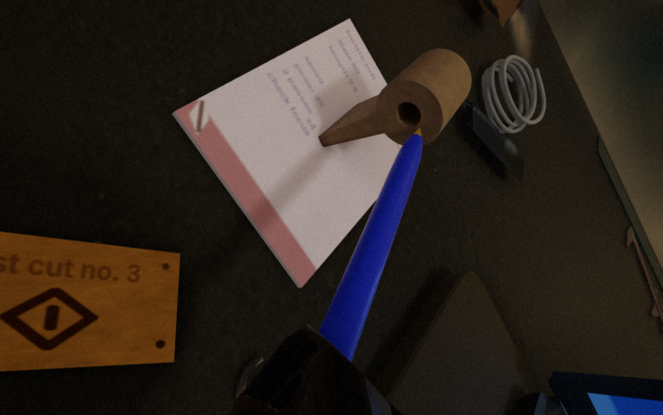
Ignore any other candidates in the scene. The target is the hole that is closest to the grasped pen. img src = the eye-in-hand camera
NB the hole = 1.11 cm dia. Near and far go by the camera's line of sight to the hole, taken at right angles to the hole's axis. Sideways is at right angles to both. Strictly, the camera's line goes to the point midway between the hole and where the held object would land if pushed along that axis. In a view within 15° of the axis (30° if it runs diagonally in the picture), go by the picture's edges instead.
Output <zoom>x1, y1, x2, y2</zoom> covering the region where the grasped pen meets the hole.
<zoom>370, 70, 480, 180</zoom>
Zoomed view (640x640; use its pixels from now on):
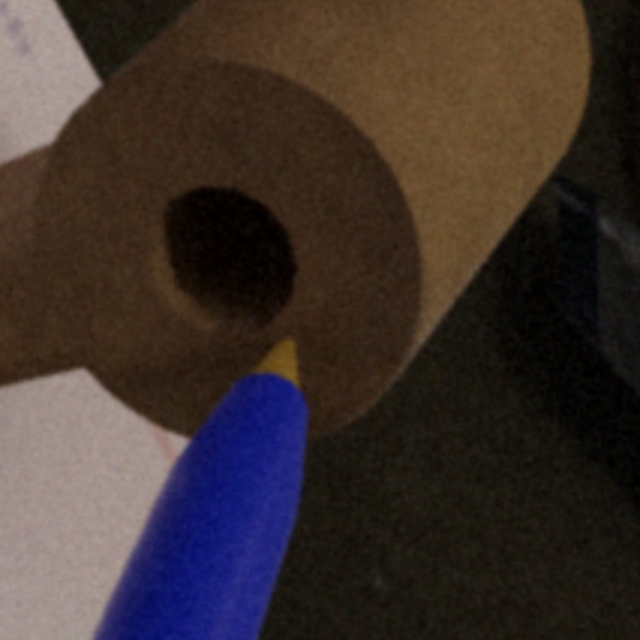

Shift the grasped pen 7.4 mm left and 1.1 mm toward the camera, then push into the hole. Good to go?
No. Tilt the grasped pen's tail end 8 degrees left and 7 degrees away from the camera, pivoting on its leading end. Then make that move, and push it straight in.

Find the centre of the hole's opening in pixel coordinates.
(220, 262)

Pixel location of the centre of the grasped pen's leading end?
(287, 344)

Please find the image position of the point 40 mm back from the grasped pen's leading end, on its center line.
(176, 630)

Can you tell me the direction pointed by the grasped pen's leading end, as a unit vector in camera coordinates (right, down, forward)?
[0.31, -0.55, 0.77]

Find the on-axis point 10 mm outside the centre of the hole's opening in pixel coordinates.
(166, 320)

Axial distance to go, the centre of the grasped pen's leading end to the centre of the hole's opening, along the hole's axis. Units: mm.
0.5 mm

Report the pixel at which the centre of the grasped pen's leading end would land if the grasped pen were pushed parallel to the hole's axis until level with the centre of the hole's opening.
(290, 341)

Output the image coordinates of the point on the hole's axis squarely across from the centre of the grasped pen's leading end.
(218, 264)

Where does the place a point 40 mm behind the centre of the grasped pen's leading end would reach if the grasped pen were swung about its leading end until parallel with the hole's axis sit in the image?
(55, 623)
